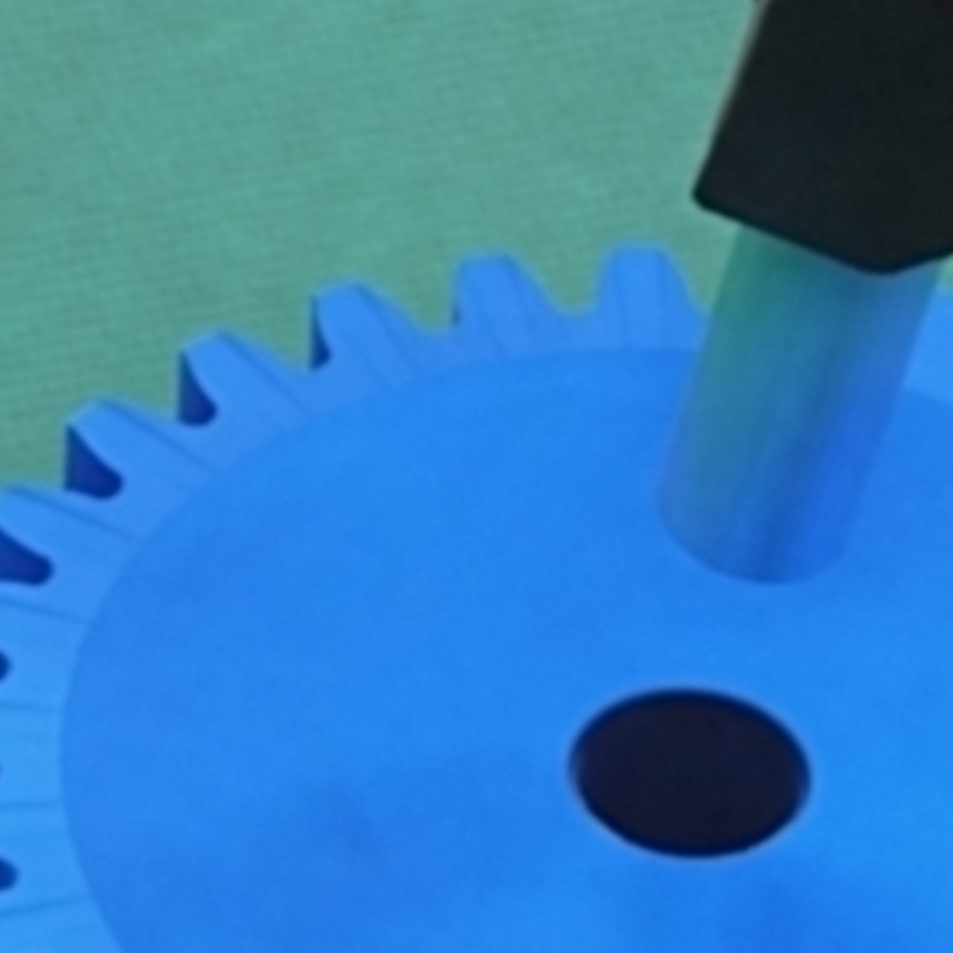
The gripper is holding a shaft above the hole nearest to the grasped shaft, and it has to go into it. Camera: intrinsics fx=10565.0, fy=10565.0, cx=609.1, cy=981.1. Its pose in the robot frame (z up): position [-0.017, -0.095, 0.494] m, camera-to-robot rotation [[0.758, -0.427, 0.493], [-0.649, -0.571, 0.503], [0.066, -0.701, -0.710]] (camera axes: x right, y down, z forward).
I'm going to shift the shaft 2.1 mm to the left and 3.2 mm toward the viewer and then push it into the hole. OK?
No. Tilt the shaft's upper end 9 degrees to the left, pivoting on its lower end. Then make that move, and push it straight in.
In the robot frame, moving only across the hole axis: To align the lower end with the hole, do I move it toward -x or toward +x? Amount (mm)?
-x, 3.8 mm
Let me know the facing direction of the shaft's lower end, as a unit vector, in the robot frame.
[-0.10, 0.12, -0.99]
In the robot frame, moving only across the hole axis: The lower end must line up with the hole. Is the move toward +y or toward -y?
-y
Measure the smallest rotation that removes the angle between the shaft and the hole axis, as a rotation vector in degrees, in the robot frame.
[-7, -6, 0]
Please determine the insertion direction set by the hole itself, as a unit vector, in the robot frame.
[0.00, 0.00, -1.00]
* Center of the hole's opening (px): (690, 771)
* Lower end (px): (751, 514)
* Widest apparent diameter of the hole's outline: 229 px
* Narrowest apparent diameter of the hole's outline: 159 px
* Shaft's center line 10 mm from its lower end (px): (790, 396)
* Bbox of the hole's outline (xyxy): [576, 692, 804, 851]
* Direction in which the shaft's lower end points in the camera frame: [-0.22, 0.67, 0.71]
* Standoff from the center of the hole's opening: 18.6 mm
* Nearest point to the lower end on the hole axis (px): (712, 548)
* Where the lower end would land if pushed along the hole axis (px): (728, 738)
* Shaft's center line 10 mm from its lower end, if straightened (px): (764, 391)
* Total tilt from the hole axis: 9 degrees
